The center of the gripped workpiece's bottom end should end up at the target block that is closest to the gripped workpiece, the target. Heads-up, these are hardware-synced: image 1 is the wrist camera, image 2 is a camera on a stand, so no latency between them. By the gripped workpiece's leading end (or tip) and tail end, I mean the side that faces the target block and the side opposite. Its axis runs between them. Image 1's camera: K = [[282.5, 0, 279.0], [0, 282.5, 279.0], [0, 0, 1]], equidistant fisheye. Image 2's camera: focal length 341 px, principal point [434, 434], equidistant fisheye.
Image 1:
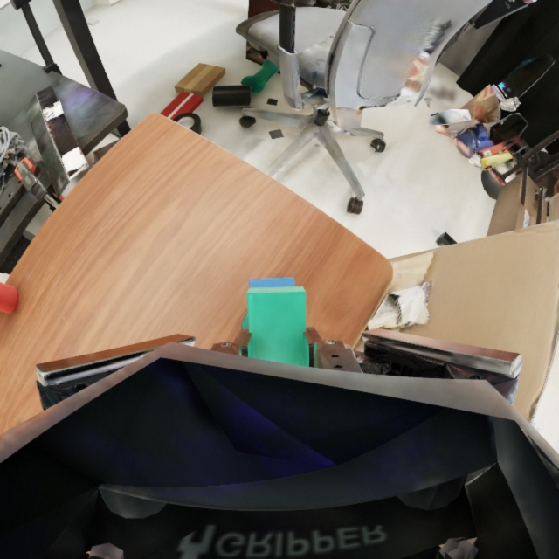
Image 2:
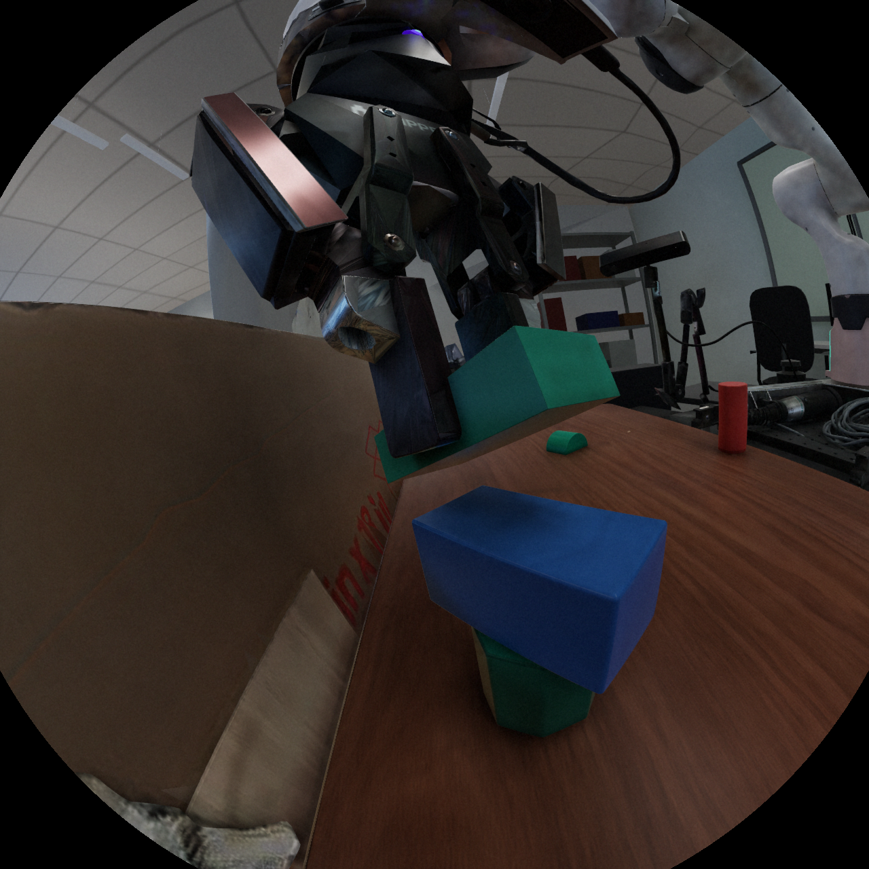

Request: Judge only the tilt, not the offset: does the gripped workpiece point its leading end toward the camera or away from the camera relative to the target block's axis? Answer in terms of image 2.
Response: Toward
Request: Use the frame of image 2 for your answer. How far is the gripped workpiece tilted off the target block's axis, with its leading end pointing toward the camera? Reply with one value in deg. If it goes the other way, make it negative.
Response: +19
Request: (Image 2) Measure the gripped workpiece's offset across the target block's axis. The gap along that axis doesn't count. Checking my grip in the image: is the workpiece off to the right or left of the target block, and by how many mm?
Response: Left, 7 mm
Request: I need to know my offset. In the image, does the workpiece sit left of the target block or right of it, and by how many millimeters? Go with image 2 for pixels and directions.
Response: Left of it, 7 mm
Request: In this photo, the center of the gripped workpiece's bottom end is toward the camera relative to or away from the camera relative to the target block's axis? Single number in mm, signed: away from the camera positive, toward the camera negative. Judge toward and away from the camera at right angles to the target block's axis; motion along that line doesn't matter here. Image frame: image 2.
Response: +8
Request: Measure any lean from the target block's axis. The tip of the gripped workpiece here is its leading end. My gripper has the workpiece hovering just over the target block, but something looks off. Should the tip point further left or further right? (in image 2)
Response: Further left.
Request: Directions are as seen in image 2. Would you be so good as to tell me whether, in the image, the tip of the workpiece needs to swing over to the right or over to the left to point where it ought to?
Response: It needs to swing 11° over to the left.
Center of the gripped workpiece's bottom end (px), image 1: [277, 341]
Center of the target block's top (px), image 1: [274, 324]
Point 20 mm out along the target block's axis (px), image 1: [277, 322]
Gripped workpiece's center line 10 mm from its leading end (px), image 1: [277, 348]
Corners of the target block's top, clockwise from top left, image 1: [248, 278], [295, 276], [300, 372], [252, 375]
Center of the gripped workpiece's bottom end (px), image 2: [488, 447]
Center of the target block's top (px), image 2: [529, 523]
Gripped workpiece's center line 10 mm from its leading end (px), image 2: [475, 408]
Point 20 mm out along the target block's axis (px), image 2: [520, 442]
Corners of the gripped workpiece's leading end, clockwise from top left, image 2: [387, 483], [548, 409], [620, 395], [461, 464]
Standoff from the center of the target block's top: 18 mm
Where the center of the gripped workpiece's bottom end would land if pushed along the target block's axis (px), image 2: [497, 513]
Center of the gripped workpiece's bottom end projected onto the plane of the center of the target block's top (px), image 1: [274, 342]
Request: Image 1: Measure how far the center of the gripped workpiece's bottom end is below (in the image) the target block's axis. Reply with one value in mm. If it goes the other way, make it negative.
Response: +11
